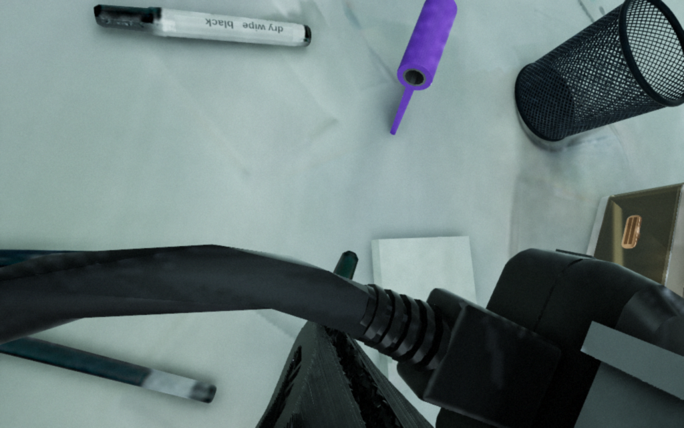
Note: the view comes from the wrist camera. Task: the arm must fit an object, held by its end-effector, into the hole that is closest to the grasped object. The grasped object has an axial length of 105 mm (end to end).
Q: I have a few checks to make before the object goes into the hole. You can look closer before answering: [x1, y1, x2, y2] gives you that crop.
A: [230, 0, 560, 330]
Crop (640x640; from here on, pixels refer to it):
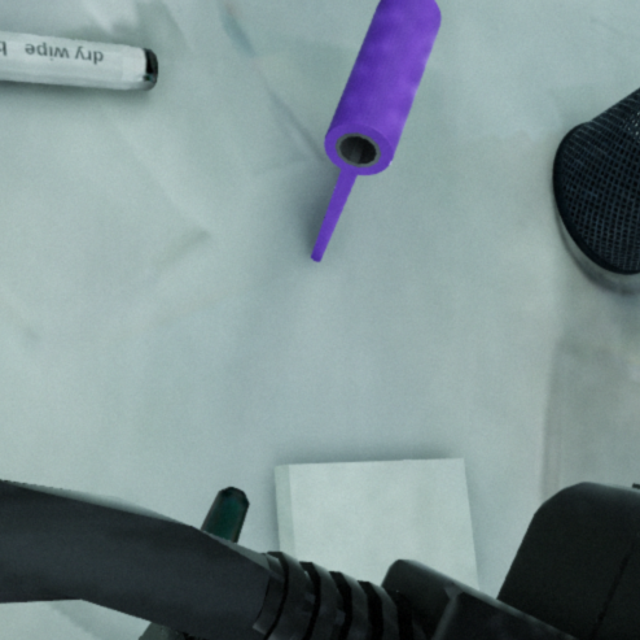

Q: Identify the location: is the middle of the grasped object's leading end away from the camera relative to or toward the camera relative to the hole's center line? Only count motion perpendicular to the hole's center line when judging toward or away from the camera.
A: toward

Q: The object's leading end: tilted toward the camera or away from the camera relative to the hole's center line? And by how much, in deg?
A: away, 1°
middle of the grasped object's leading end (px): x=236, y=490
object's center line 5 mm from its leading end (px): x=229, y=509
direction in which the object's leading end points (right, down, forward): [0.36, -0.88, 0.30]
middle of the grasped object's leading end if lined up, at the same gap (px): x=228, y=492
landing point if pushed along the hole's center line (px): x=368, y=138
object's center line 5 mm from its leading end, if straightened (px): x=229, y=509
